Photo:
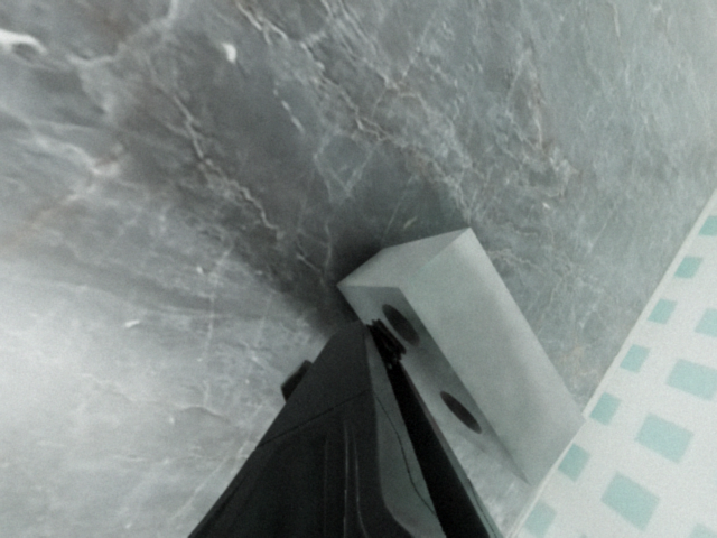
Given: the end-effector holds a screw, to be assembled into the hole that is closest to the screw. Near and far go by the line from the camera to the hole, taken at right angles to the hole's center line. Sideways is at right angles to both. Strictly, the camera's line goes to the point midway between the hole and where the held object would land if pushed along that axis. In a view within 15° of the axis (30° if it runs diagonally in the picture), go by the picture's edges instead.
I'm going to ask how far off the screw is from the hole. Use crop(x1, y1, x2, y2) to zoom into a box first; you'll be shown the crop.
crop(350, 280, 470, 400)
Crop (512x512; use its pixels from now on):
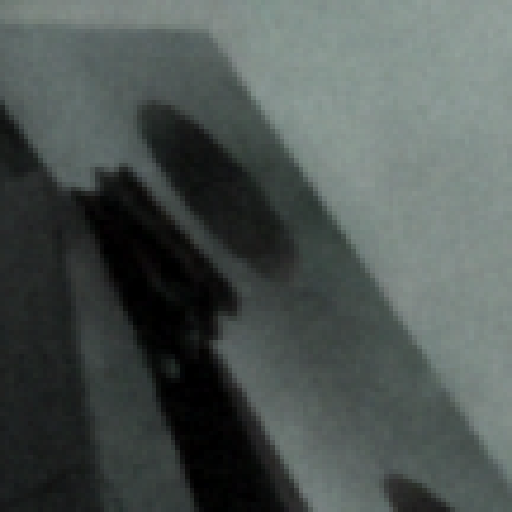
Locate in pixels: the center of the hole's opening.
(216, 192)
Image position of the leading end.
(183, 230)
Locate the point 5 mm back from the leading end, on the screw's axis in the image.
(129, 278)
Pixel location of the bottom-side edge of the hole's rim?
(296, 284)
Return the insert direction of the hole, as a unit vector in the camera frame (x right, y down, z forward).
[0.76, -0.58, 0.29]
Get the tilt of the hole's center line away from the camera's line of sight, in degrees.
73°
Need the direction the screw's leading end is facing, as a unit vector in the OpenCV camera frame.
[0.75, -0.66, 0.04]
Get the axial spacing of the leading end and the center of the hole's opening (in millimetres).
2.8 mm
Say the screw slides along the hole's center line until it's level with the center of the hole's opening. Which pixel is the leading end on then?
(213, 203)
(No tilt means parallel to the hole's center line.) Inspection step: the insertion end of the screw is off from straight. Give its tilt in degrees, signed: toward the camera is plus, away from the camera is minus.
15°
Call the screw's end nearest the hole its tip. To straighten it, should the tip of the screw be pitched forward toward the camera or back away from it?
The tip should be pitched back away from the camera.
